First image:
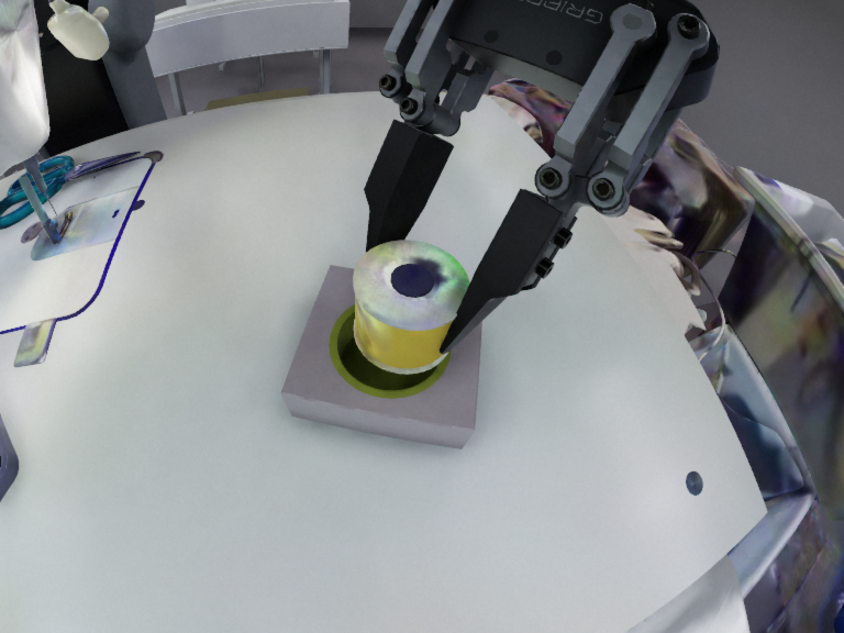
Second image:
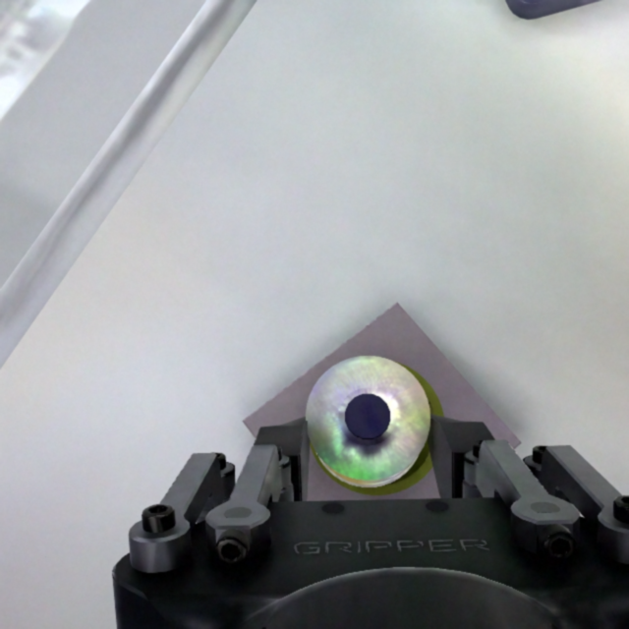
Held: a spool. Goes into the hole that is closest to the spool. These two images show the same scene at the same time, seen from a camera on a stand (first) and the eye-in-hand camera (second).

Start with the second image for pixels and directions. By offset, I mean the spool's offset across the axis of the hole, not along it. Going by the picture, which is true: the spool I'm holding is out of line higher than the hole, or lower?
lower
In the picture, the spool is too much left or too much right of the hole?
Too much left
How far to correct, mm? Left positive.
-3.0 mm
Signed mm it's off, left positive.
3.0 mm
